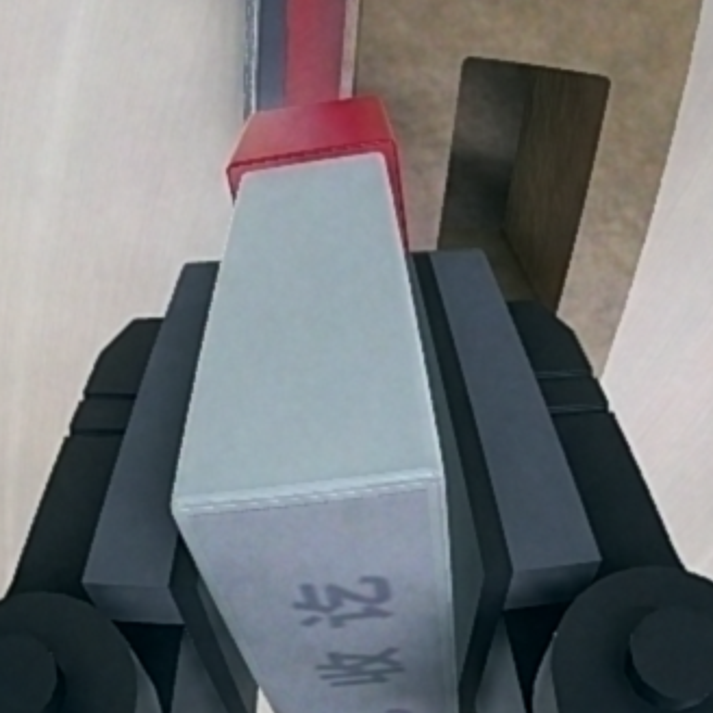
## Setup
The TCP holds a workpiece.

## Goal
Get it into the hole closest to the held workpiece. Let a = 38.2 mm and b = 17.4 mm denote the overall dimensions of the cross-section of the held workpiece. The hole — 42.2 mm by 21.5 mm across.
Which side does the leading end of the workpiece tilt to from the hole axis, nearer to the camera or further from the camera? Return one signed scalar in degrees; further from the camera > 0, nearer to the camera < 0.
+1.3
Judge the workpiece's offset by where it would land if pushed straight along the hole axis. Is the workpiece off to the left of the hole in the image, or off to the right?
It's off to the left.
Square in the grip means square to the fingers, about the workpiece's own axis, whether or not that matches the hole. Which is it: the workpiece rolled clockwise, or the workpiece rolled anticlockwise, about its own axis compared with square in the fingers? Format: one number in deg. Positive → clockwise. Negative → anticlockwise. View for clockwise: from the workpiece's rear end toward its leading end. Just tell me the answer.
-6.3
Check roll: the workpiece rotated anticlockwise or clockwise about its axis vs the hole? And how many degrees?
12.3 degrees anticlockwise
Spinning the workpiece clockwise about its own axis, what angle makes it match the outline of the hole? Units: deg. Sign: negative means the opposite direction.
+12.3
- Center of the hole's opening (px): (515, 206)
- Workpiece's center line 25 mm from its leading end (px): (338, 329)
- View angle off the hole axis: 27.3 degrees
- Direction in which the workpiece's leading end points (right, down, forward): [-0.03, -0.55, 0.84]
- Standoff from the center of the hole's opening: 3.2 mm
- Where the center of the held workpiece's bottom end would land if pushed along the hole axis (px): (335, 225)
